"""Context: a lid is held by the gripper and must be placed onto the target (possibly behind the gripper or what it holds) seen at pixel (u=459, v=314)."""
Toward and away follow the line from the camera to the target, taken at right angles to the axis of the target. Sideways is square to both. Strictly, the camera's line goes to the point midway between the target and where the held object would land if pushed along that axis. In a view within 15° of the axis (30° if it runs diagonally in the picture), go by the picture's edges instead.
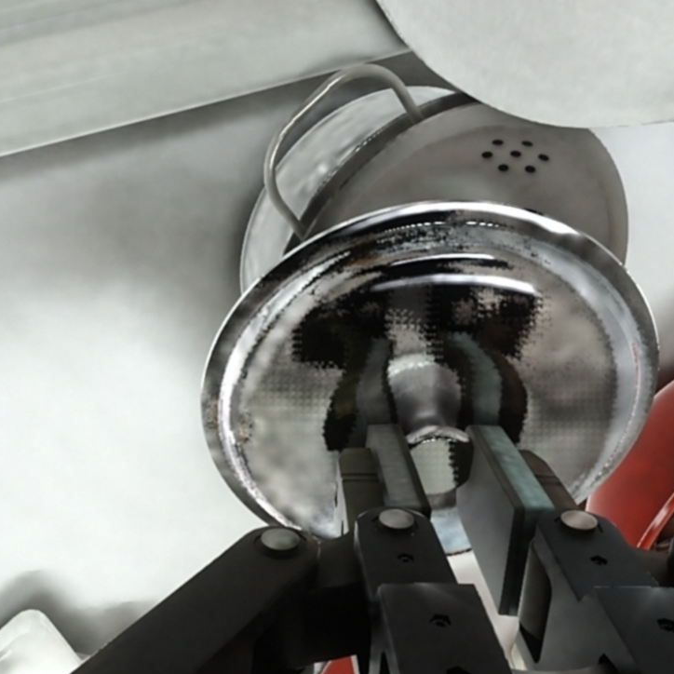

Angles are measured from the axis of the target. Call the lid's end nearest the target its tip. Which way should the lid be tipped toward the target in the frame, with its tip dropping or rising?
dropping

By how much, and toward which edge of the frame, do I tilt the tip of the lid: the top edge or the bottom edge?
18° toward the bottom edge

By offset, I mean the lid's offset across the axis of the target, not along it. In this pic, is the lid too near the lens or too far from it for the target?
Too near

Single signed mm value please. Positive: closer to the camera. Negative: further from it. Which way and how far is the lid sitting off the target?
13.3

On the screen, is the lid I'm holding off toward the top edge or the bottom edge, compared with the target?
bottom

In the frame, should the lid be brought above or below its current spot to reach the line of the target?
Above

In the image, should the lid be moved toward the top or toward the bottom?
Top

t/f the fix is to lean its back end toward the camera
false
